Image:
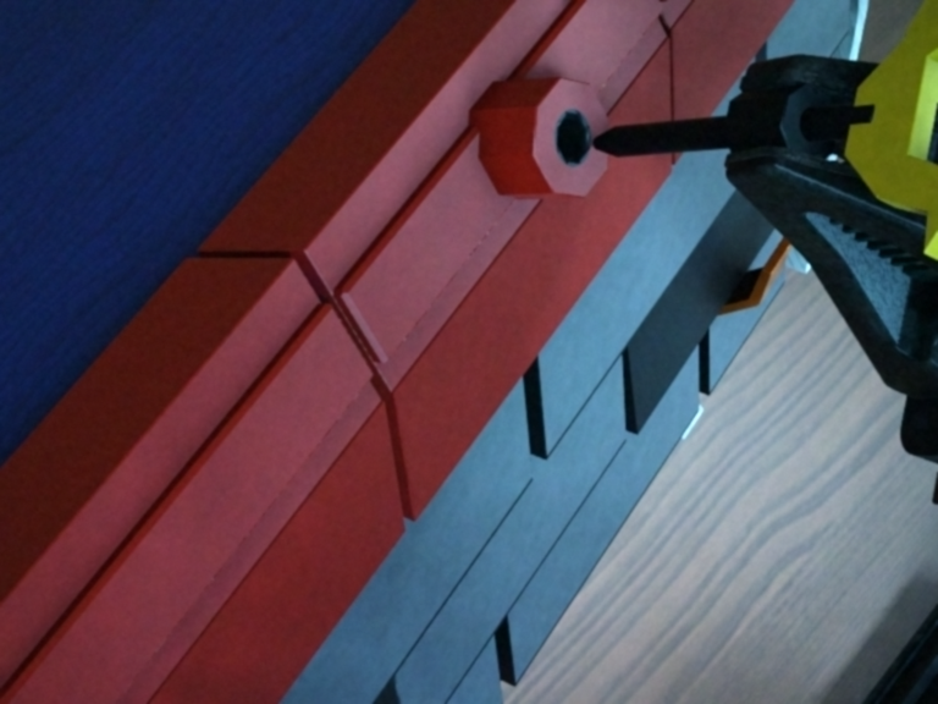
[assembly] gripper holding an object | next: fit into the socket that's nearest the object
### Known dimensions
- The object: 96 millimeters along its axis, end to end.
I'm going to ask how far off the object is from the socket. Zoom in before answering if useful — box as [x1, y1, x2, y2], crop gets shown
[500, 10, 770, 280]
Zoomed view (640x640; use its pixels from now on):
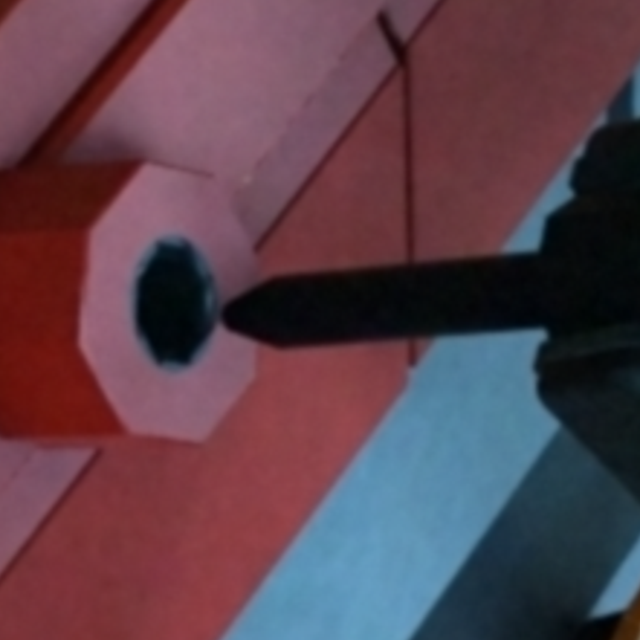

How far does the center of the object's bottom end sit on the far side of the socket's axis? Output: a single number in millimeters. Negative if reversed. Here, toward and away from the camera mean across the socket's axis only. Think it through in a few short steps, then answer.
Leading end at (230,316), socket at (173,304)
Gap along the axis ≈ 2.3 mm
Pushed straight in, it lands at (208,317)
Its miss has a component of 33.9 px away from the camera
Scale that way ≈ 7.91 px/mm
Offset = 33.9 / 7.91 = 4.3 mm
Answer: 4.3

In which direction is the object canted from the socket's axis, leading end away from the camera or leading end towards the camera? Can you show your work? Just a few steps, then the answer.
If it were straight, the object would be seen about 51° from end-on
It's seen about 43° from end-on
Its rear end leans 51 - 43 = 8° towards the camera, so its leading end points away from the camera
Answer: away

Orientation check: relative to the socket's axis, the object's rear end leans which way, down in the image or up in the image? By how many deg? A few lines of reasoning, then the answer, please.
Leading end at (230,316)
30 mm back along its center line: (500,293)
If it were straight, that would be at (535,304)
The difference has a component of 12.3 px up in the image
At about 13.15 px/mm, that's 12.3 / 13.15 = 0.9 mm
Its rear end leans asin(0.9 / 30) = 2° that way, so its leading end points down in the image
Answer: 2 degrees up

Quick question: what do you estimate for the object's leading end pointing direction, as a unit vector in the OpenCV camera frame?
[-0.64, -0.01, 0.77]

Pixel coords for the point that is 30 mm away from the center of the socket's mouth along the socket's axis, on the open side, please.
(477,290)
